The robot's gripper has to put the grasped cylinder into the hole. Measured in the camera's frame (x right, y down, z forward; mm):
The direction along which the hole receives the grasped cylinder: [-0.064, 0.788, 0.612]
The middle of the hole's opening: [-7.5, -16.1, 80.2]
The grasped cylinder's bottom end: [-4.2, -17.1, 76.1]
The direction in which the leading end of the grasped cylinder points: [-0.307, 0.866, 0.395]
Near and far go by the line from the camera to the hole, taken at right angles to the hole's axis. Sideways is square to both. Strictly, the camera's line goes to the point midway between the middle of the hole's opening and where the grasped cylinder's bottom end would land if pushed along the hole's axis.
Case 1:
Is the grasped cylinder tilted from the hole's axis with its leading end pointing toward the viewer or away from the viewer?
Toward

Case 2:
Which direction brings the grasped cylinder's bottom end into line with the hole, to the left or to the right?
Left

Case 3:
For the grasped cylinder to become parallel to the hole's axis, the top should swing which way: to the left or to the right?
Left

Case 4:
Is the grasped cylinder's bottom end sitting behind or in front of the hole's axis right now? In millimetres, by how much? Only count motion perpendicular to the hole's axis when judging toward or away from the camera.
2.7 mm in front
